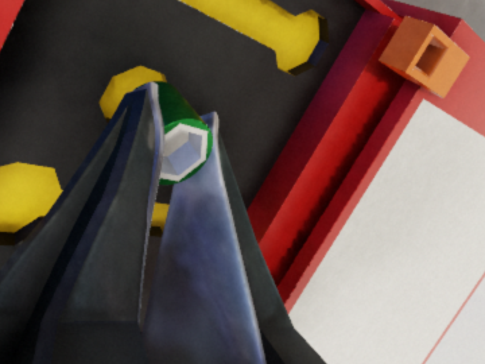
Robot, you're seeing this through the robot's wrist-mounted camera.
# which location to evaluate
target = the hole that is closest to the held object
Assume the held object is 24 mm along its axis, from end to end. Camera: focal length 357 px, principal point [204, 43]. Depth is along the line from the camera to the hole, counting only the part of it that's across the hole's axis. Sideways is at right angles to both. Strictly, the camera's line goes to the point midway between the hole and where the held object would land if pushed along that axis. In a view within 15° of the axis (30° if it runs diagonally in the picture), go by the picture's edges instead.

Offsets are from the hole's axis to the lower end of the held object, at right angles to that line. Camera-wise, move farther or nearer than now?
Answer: Nearer

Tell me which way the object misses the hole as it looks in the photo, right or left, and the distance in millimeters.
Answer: Right, 2.4 millimeters
